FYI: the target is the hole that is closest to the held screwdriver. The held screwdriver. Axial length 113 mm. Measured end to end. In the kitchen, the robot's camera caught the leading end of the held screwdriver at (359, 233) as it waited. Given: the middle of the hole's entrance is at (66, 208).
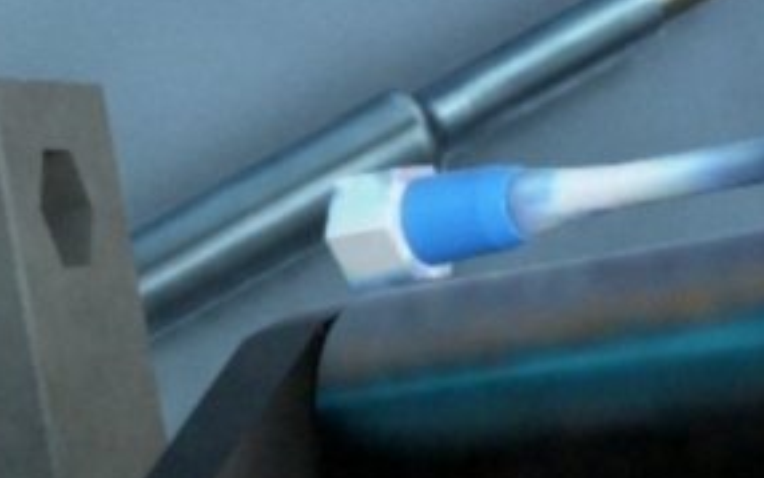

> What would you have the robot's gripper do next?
Swing the held screwdriver's back end 18 degrees away from the viewer, pivoting on its leading end. Move the held screwdriver 0.006 m toward the top of the picture and 0.002 m toward the viewer. Then guide it straight in.
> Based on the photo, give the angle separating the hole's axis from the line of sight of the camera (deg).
67
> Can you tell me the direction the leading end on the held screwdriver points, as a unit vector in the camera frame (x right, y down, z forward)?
[-0.77, 0.16, 0.62]
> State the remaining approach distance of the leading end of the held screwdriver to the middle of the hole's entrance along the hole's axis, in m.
0.022 m
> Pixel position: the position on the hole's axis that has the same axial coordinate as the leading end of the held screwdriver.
(336, 152)
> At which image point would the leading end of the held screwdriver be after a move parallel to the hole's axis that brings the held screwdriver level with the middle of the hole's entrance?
(90, 286)
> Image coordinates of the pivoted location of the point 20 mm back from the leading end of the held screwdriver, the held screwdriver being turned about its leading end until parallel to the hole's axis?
(621, 182)
